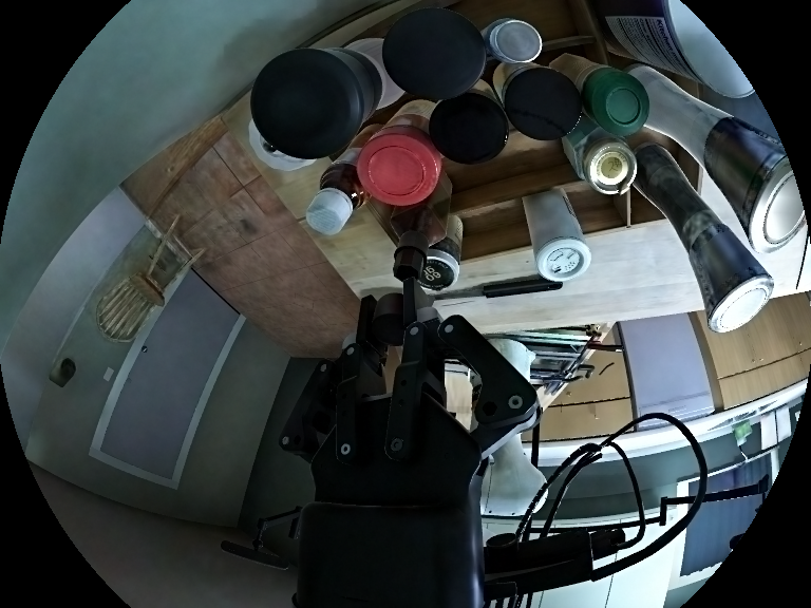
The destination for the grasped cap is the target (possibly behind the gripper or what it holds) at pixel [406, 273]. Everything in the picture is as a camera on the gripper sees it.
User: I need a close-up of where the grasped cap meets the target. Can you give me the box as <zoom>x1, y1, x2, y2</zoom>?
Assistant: <zoom>320, 230, 460, 370</zoom>
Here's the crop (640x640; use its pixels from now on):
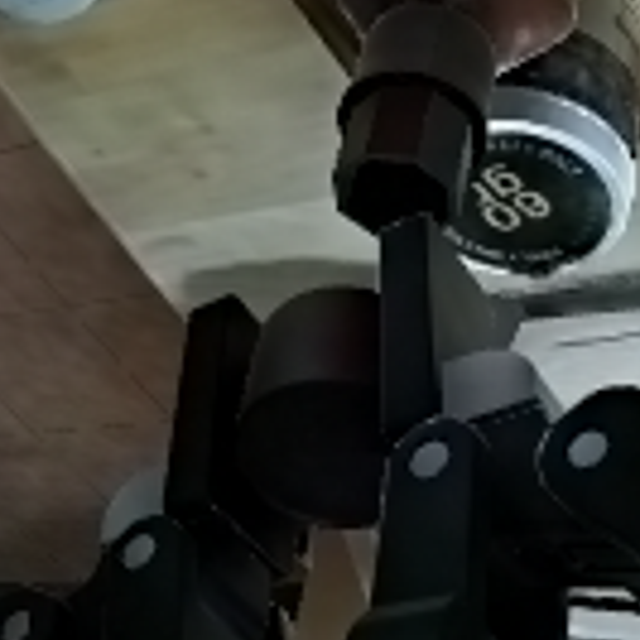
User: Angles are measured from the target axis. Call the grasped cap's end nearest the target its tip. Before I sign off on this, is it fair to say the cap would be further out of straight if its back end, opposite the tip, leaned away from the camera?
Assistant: No
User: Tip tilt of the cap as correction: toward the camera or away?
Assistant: As correction, the tip should be tilted 16° toward the camera.
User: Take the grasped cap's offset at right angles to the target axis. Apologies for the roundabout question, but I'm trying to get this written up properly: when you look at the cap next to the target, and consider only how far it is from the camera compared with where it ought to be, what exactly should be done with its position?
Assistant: Move it farther from the camera
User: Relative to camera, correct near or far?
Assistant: Far
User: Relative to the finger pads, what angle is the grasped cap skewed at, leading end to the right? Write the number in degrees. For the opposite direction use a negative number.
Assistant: 0
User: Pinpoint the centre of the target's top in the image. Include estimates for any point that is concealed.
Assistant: (395, 198)
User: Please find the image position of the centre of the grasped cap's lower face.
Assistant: (349, 360)
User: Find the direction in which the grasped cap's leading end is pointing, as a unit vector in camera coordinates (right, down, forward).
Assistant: [0.07, -0.63, 0.78]
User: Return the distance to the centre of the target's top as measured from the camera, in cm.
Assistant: 20.7 cm
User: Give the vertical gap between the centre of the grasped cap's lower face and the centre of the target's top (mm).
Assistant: 36.6
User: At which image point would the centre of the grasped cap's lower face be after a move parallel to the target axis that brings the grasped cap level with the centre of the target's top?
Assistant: (396, 171)
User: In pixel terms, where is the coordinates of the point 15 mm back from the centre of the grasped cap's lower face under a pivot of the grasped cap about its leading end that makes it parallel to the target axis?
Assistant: (326, 451)
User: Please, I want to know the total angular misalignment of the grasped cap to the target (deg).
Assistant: 17
